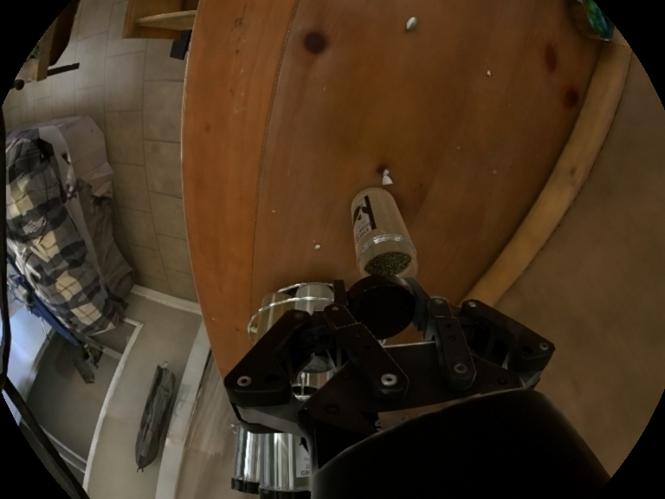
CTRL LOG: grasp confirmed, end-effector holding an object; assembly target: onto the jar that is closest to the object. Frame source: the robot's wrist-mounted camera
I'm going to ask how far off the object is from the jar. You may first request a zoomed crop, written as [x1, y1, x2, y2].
[320, 220, 470, 370]
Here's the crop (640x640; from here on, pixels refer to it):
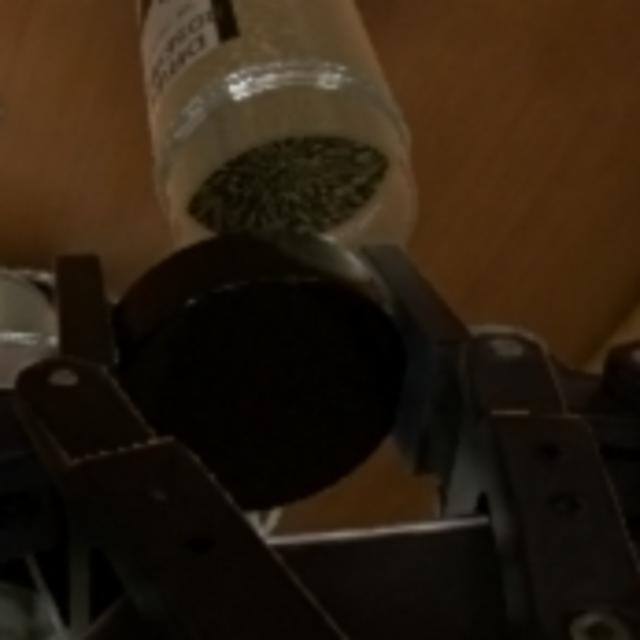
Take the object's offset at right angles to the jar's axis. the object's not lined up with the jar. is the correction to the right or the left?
to the right
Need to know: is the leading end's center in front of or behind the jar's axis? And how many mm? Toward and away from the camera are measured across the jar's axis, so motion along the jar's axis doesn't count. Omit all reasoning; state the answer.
6.3 mm behind
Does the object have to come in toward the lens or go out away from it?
in
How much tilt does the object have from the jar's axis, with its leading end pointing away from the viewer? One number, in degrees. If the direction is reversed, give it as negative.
12
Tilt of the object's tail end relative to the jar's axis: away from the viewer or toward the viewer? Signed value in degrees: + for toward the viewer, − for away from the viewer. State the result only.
12
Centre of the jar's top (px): (297, 225)
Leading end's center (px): (244, 354)
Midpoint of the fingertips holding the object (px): (226, 302)
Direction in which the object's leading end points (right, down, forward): [-0.05, -0.44, 0.90]
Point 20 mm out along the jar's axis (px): (320, 323)
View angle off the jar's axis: 46°
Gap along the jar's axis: 18.0 mm
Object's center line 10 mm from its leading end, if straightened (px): (252, 408)
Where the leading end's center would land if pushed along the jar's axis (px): (230, 267)
